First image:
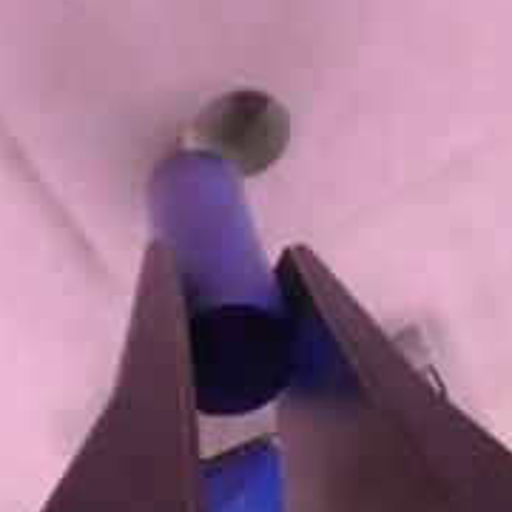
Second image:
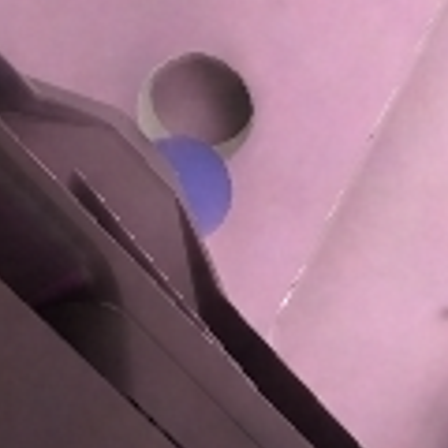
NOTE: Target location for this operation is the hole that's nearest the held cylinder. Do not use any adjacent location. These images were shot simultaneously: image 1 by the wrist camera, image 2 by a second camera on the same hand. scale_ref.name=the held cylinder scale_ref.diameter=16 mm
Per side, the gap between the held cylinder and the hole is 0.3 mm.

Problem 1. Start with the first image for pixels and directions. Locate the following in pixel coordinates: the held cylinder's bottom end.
(193, 194)

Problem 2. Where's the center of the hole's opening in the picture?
(238, 135)

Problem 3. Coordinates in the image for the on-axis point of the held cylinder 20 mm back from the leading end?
(206, 251)

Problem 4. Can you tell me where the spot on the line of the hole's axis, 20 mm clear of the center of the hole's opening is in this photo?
(263, 211)

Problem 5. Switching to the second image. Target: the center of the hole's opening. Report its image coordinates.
(194, 111)

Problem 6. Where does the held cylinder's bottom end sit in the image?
(179, 189)

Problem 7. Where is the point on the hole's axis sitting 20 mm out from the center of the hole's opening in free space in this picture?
(179, 141)

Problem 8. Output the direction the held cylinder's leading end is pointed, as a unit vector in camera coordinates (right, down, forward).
[0.36, -0.07, 0.93]

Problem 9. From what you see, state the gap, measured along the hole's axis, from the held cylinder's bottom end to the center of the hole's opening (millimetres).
5

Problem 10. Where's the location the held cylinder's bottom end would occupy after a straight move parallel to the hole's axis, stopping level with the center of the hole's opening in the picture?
(183, 181)

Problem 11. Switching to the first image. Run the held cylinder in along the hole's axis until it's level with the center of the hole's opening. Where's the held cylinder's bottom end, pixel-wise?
(188, 176)

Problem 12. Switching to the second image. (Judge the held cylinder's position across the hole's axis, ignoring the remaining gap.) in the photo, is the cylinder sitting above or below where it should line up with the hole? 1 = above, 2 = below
2

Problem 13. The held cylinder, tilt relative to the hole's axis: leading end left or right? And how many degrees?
10° right

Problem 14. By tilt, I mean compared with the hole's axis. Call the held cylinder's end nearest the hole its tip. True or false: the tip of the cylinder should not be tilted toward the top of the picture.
False

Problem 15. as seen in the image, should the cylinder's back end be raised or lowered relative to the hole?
it should be lowered.
